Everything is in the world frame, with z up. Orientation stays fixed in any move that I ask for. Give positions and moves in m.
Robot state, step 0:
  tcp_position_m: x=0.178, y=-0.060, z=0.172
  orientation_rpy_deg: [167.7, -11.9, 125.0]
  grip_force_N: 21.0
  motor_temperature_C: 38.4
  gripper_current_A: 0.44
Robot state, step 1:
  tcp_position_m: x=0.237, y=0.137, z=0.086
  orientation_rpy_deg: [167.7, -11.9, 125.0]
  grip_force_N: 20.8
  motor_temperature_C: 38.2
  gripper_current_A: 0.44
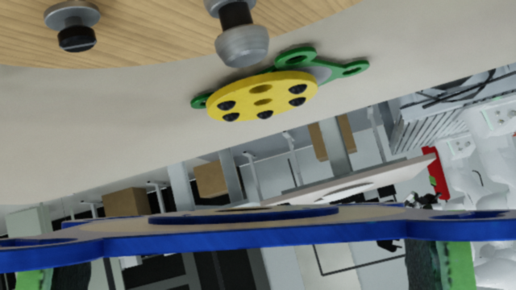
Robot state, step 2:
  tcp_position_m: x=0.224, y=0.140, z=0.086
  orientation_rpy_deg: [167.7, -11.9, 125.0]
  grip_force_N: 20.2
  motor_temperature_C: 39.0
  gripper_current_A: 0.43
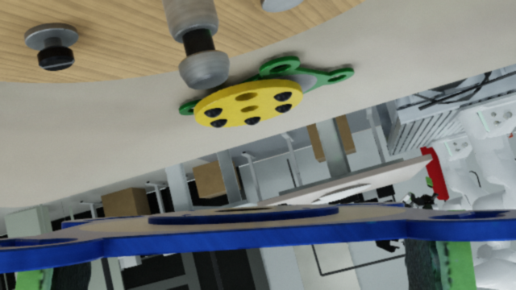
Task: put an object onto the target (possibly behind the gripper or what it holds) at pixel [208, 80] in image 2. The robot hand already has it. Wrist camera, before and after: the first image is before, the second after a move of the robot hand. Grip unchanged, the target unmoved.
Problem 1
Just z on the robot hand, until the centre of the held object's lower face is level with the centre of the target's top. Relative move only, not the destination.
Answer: x=0.000, y=0.000, z=-0.031
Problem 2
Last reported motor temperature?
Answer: 39.0 C
